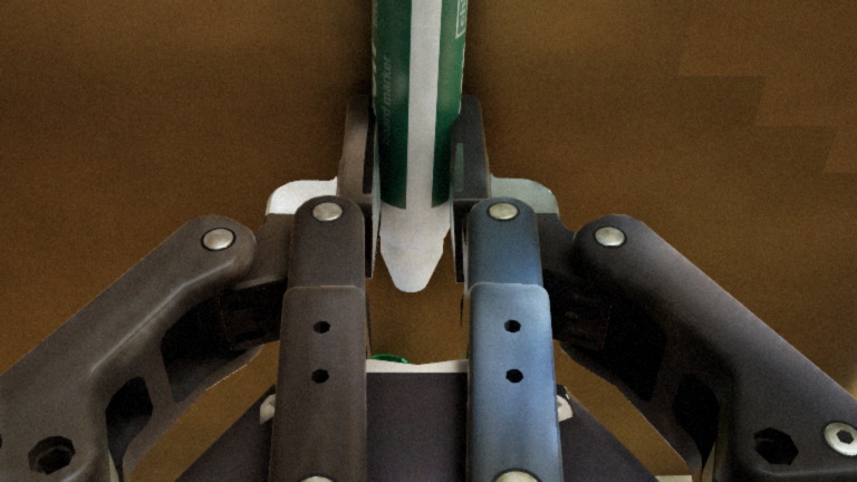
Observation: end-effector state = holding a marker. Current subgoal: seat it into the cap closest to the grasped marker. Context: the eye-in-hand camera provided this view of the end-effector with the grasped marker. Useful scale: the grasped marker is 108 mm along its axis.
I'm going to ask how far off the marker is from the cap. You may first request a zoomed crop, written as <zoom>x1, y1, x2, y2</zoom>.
<zoom>170, 52, 600, 482</zoom>
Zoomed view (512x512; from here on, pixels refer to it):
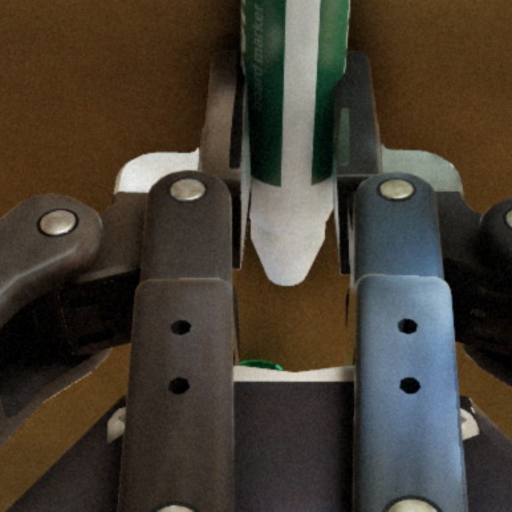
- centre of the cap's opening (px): (255, 386)
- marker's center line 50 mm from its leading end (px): (294, 55)
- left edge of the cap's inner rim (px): (221, 385)
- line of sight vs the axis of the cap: 42.6°
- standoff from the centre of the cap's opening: 30.9 mm
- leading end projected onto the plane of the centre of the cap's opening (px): (284, 378)
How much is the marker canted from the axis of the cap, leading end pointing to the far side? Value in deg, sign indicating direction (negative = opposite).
1.2
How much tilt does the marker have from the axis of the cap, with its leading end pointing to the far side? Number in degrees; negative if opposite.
1.2
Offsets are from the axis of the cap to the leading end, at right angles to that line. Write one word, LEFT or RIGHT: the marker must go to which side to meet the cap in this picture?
LEFT
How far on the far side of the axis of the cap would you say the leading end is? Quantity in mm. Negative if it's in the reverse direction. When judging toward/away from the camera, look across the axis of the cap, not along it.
2.2
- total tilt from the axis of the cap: 1.3°
